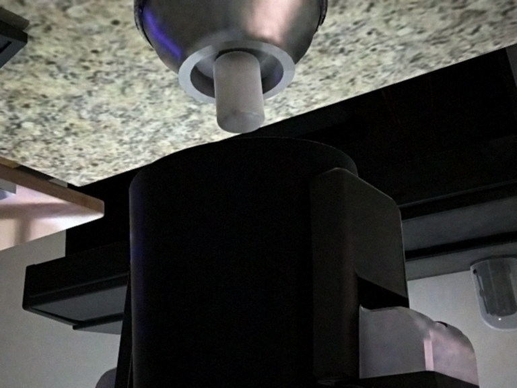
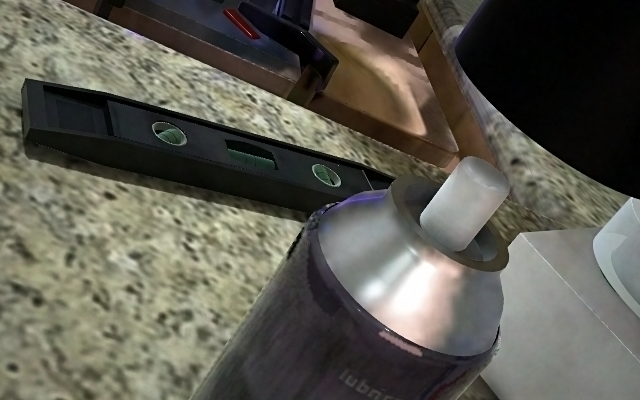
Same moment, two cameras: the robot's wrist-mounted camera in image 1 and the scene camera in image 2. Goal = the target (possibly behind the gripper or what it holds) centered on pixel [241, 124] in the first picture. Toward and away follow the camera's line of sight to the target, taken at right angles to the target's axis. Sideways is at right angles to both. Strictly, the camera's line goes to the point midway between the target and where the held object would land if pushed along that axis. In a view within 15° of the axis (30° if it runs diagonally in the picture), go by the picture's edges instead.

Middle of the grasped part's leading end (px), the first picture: (244, 187)
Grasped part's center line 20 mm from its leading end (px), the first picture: (252, 273)
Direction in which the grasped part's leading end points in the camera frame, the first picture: [-0.10, -0.93, 0.35]
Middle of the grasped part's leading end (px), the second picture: (563, 114)
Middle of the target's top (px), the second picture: (488, 172)
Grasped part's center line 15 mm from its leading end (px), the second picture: (613, 51)
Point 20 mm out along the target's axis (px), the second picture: (548, 95)
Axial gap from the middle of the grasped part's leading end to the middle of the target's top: 19 mm
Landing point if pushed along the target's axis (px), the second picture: (507, 184)
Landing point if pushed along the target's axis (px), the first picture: (238, 115)

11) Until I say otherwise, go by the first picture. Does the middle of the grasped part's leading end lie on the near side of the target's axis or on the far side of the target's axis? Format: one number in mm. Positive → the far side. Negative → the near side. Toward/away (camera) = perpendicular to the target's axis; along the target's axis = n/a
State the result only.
-5

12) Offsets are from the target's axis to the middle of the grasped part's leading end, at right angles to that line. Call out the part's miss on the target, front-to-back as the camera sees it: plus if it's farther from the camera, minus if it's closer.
-5 mm

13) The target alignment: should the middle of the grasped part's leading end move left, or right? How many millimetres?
1 mm right

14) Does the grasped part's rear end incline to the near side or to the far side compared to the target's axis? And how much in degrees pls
0.3° to the far side

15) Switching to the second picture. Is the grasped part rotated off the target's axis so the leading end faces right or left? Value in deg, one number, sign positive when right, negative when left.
0.2
